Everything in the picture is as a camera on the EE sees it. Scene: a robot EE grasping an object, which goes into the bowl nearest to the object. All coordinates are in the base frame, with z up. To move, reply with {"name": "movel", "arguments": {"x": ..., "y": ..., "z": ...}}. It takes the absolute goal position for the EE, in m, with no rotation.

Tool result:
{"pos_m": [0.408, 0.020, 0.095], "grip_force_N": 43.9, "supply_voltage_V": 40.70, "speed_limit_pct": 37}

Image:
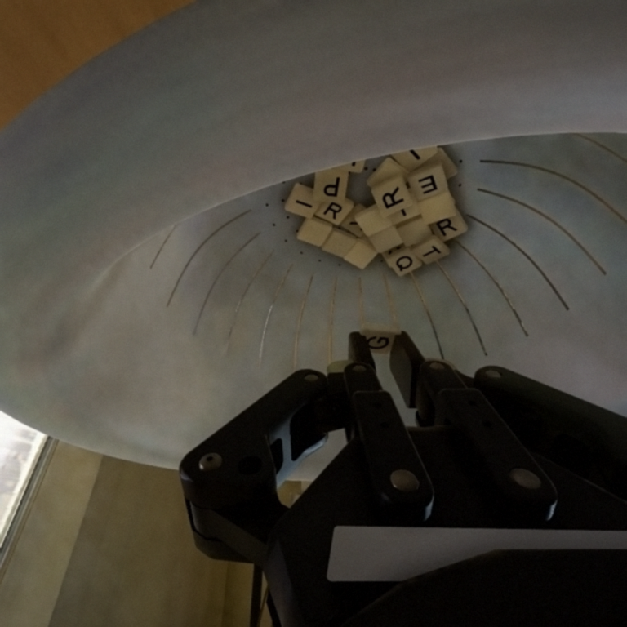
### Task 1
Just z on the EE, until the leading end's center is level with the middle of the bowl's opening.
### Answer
{"name": "movel", "arguments": {"x": 0.408, "y": 0.020, "z": 0.082}}

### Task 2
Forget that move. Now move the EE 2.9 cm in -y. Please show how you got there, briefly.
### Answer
Now at [0.408, 0.020, 0.095]
Move by [0.000, -0.029, 0.000]
x: 0.408 + 0.000 = 0.408
y: 0.020 - 0.029 = -0.009
z: 0.095 + 0.000 = 0.095
Final answer: {"name": "movel", "arguments": {"x": 0.408, "y": -0.009, "z": 0.095}}
